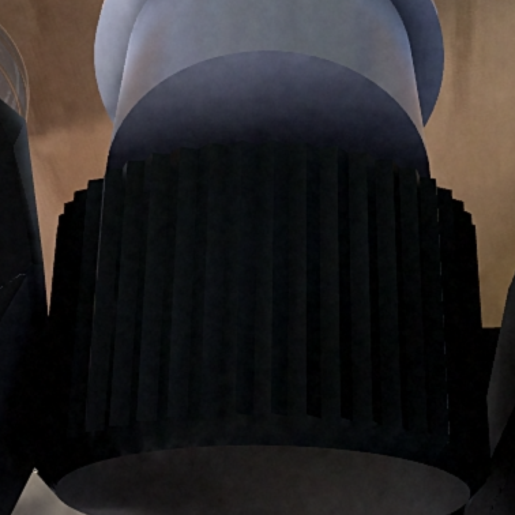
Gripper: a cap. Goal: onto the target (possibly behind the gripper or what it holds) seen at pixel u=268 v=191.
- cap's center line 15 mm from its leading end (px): (264, 436)
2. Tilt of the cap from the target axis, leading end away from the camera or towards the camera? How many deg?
towards, 25°
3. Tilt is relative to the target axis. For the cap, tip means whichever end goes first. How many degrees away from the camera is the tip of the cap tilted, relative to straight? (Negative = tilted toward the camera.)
-25°
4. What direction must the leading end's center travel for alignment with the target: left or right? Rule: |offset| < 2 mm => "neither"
neither
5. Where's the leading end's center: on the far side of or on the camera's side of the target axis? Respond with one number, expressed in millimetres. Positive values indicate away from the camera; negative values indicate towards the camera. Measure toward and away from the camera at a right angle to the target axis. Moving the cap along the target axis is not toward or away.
-0.1
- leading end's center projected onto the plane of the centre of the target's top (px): (267, 190)
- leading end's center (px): (267, 244)
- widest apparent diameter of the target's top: 323 px
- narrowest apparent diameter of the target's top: 254 px
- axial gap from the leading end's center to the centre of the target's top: 6.6 mm
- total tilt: 25°
